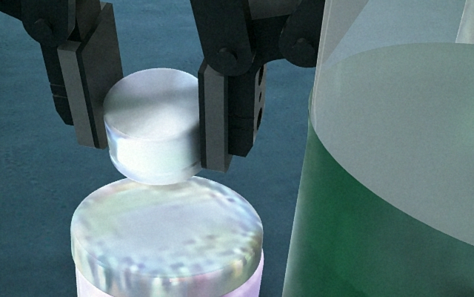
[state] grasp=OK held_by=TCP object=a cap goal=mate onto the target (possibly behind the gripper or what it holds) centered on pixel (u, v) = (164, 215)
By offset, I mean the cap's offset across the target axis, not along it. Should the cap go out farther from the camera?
Yes
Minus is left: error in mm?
-1.6 mm
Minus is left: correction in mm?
1.6 mm
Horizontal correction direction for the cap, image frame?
right
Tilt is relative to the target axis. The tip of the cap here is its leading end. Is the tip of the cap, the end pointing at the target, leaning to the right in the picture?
Yes
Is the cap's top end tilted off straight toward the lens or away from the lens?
Toward the lens, 16 degrees.
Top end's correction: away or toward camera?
away
